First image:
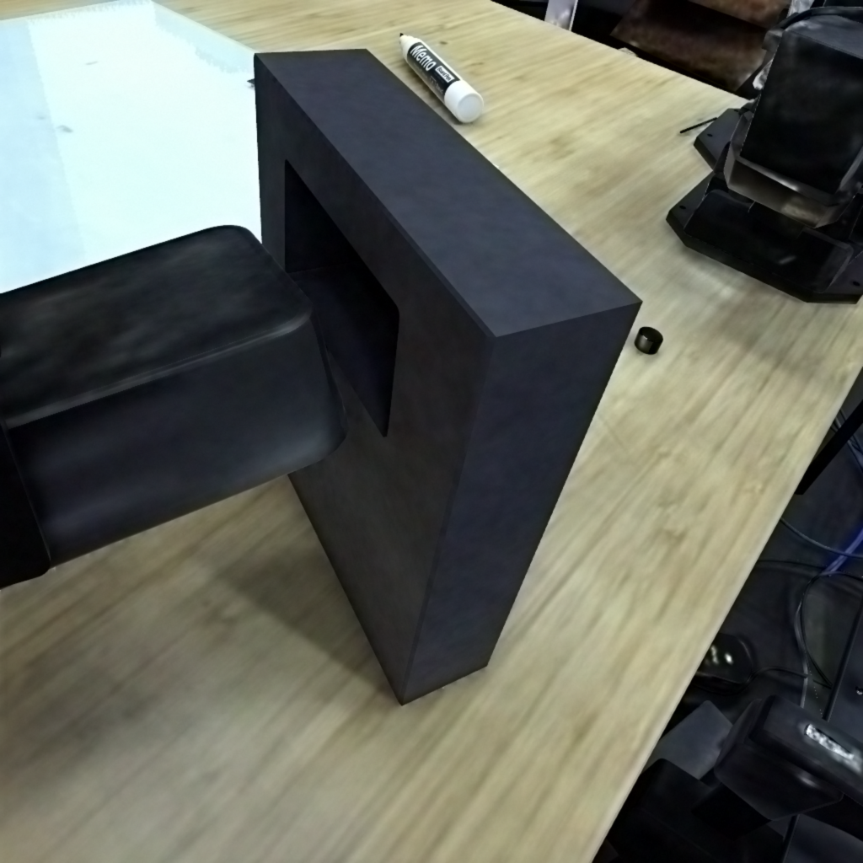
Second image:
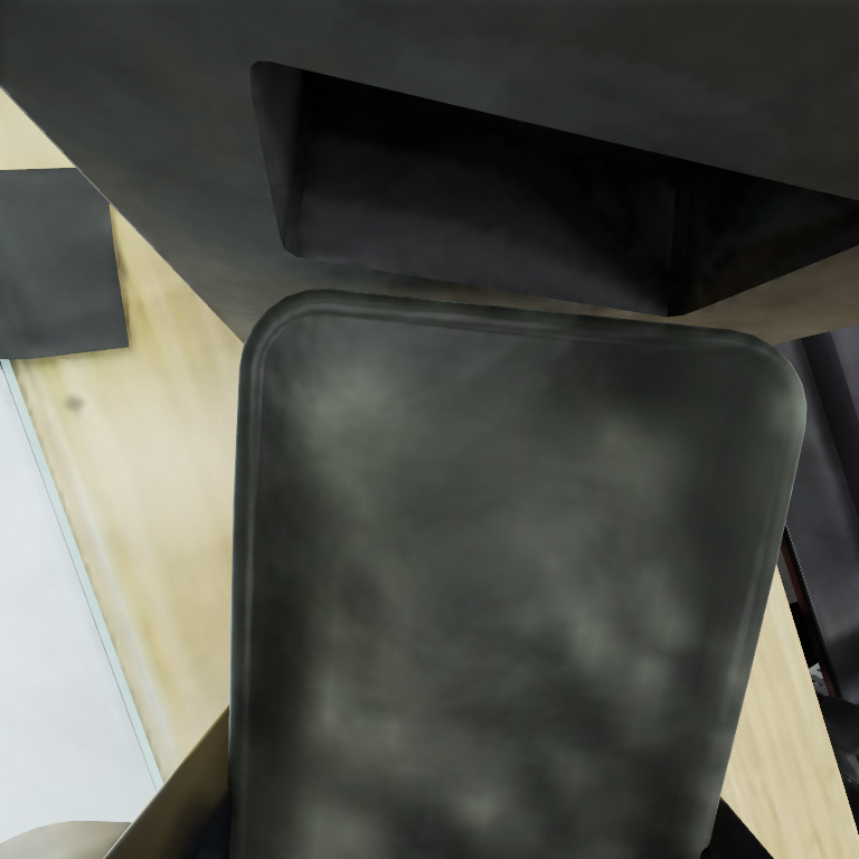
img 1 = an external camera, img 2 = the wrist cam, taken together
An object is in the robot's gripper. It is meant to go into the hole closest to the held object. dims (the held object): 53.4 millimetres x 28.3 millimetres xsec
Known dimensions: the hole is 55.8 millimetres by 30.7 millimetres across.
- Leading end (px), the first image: (300, 322)
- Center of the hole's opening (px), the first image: (332, 293)
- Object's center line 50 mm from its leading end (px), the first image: (44, 414)
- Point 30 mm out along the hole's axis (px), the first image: (178, 322)
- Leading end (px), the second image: (509, 316)
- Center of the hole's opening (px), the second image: (544, 240)
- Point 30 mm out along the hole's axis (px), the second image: (521, 529)
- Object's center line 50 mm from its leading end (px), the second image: (461, 709)
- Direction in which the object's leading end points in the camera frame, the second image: [0.10, -0.99, -0.11]
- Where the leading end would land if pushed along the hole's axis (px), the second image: (514, 262)
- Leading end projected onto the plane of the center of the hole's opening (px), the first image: (330, 316)

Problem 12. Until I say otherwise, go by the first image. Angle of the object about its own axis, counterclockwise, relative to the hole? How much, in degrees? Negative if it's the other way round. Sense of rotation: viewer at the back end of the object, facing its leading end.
+11.8

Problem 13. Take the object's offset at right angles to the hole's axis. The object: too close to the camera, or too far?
Too far

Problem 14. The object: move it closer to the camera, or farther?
Closer

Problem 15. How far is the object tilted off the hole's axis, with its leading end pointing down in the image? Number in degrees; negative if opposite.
-8.0

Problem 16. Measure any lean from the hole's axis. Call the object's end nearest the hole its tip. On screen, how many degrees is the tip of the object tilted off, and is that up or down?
8.0°, up

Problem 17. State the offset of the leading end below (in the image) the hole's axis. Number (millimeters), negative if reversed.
+4.4

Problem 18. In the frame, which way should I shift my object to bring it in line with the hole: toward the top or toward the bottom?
top

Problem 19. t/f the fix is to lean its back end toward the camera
true

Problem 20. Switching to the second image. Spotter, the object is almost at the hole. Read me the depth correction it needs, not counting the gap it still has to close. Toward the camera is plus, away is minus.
+5.6 mm

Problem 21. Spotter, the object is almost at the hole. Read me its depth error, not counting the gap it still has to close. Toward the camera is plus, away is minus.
-5.6 mm
